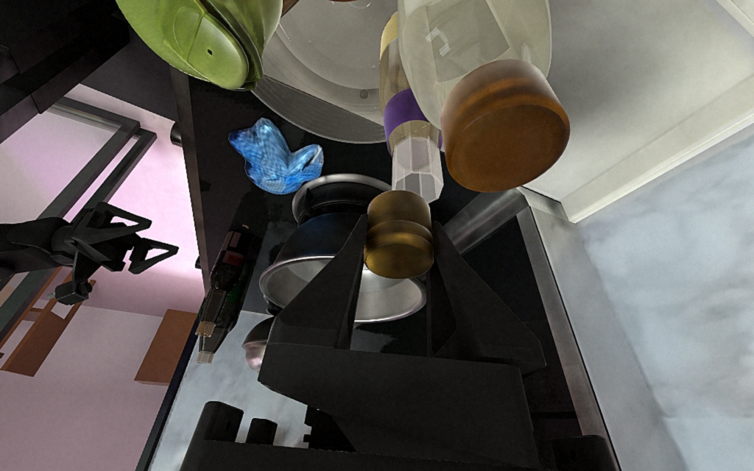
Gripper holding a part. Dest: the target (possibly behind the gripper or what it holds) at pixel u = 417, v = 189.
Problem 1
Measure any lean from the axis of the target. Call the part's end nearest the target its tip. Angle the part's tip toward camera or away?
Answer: toward
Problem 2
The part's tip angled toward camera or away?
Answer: away
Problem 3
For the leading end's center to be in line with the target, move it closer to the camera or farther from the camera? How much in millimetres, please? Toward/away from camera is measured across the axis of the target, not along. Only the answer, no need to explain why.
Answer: Closer, 5.8 mm
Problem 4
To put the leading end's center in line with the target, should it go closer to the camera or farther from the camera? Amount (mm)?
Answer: Closer, 5.8 mm
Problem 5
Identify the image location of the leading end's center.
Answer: (398, 211)
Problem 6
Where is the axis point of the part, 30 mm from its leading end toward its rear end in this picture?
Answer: (398, 257)
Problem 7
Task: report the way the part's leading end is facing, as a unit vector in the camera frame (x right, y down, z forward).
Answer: [0.05, -0.79, 0.61]
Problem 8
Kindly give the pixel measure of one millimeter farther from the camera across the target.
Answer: 1.3
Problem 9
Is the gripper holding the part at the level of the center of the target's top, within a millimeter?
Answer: No
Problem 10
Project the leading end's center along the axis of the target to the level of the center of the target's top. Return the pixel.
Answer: (398, 197)
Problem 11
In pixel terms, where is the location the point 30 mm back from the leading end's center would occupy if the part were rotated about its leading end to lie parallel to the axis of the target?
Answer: (398, 259)
